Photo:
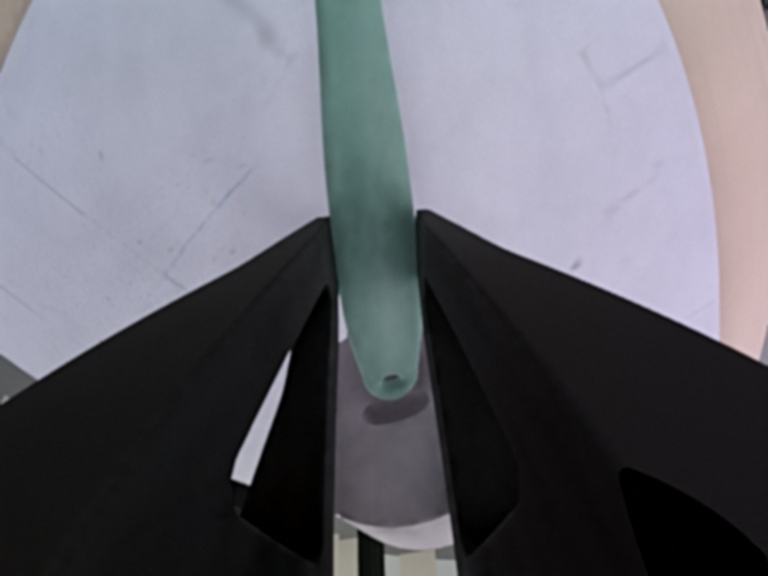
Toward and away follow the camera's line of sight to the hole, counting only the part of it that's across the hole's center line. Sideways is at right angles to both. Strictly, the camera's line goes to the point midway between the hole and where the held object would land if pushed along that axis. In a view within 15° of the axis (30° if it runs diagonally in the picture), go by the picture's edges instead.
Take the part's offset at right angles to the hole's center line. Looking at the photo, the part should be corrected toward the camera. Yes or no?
Yes
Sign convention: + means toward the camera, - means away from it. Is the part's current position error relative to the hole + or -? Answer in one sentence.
The error is -.
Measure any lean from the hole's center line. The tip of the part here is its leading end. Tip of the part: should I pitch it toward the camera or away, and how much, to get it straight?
Away, 7°
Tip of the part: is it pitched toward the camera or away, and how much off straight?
Toward, 7°
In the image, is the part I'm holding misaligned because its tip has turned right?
No
